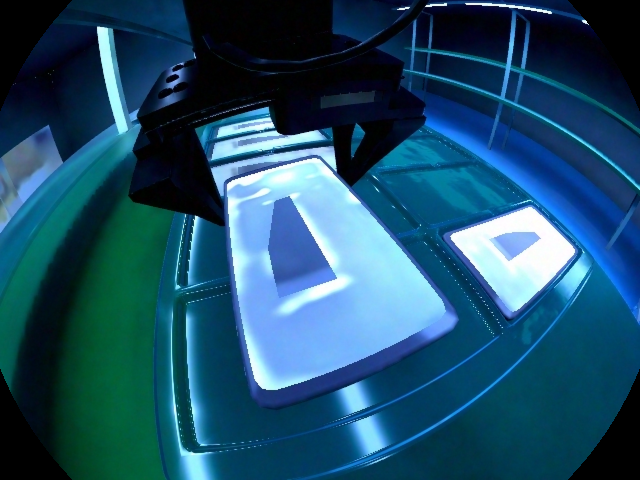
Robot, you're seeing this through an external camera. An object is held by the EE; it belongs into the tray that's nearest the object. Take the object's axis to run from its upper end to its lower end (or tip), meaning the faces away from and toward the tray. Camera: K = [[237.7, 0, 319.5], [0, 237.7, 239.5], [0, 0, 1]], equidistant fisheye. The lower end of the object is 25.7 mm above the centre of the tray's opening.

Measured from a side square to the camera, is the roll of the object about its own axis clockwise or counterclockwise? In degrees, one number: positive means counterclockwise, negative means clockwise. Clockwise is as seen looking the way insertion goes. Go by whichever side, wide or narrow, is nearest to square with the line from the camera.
9.4

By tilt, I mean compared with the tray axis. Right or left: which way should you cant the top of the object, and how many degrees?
Right, 4.5 degrees

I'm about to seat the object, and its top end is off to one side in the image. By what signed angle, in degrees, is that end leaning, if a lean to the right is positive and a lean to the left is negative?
-4.5°

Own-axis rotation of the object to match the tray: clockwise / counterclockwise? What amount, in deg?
2.1° clockwise

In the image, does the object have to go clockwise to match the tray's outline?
Yes.

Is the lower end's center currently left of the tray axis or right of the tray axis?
Left

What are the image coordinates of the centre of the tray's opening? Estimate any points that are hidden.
(310, 260)

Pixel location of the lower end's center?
(300, 229)

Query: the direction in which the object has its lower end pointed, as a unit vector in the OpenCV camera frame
[0.09, 0.72, 0.69]

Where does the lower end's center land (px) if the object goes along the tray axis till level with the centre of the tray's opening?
(303, 259)
